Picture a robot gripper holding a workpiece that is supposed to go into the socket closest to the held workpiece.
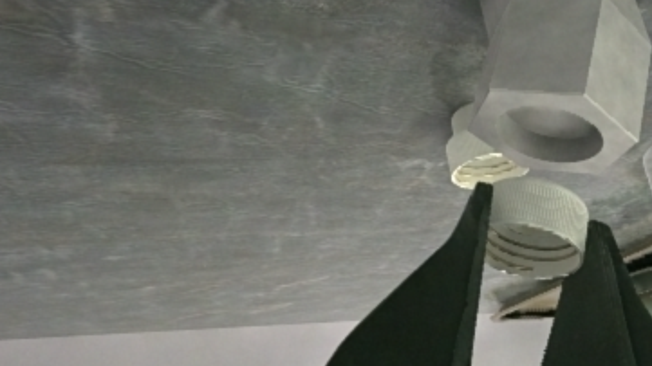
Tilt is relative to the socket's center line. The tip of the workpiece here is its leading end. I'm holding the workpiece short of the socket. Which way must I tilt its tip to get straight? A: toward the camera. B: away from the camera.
A
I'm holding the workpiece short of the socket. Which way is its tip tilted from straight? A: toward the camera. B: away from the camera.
B
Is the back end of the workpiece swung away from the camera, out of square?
No
